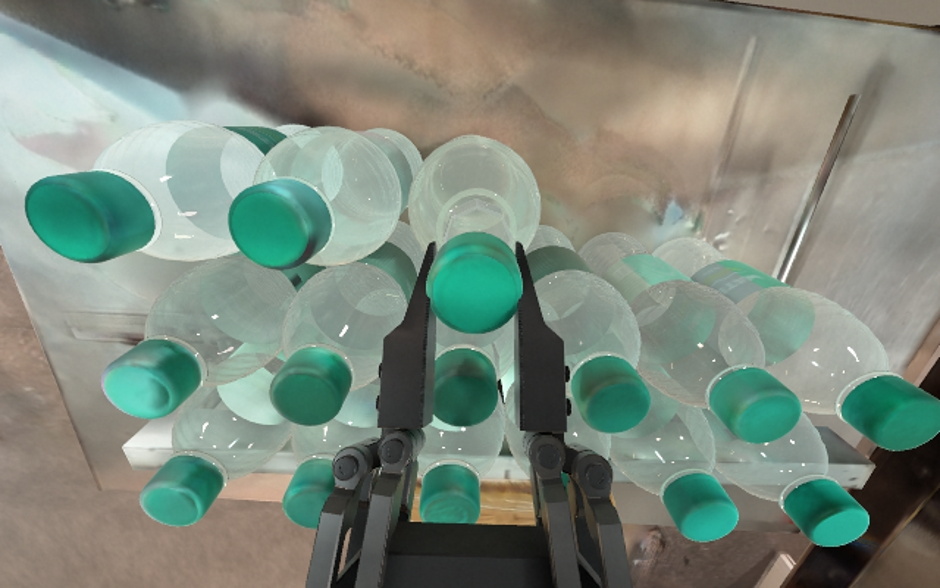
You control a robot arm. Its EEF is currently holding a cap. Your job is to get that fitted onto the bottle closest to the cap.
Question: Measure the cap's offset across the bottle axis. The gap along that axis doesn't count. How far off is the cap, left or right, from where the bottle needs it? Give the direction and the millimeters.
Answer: 2 mm left

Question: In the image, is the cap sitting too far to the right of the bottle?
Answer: No

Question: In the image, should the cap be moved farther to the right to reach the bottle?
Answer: Yes

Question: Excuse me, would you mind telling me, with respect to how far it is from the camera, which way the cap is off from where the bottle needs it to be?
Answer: Too far from the camera

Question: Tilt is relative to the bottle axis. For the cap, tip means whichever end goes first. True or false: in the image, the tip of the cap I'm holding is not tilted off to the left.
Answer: True

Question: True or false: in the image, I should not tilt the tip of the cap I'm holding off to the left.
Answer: False

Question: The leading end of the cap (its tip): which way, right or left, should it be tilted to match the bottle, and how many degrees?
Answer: Left, 3°
